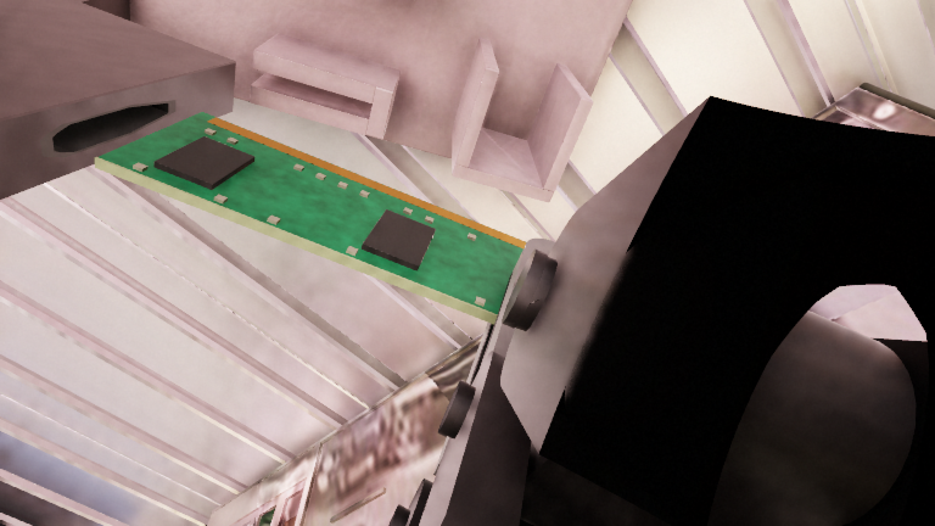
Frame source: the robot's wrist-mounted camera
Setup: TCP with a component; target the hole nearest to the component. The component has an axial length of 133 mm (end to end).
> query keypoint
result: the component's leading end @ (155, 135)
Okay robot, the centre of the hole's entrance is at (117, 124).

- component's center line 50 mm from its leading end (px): (445, 251)
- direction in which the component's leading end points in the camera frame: [-0.93, -0.37, -0.05]

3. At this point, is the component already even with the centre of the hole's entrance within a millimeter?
no
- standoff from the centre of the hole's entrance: 18 mm
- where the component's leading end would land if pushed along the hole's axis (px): (52, 96)

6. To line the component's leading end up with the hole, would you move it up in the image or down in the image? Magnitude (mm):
0 mm

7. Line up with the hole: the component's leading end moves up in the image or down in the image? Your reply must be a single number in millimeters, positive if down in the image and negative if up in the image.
0

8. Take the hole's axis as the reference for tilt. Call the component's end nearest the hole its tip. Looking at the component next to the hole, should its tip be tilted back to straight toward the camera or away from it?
Its tip should be tilted back away from the camera.

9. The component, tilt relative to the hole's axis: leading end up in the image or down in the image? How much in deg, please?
up, 1 degree

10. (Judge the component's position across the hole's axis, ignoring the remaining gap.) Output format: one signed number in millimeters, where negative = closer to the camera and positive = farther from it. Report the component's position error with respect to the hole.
-15

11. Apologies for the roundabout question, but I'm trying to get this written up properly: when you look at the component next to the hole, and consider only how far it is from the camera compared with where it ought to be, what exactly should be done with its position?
Move it farther from the camera
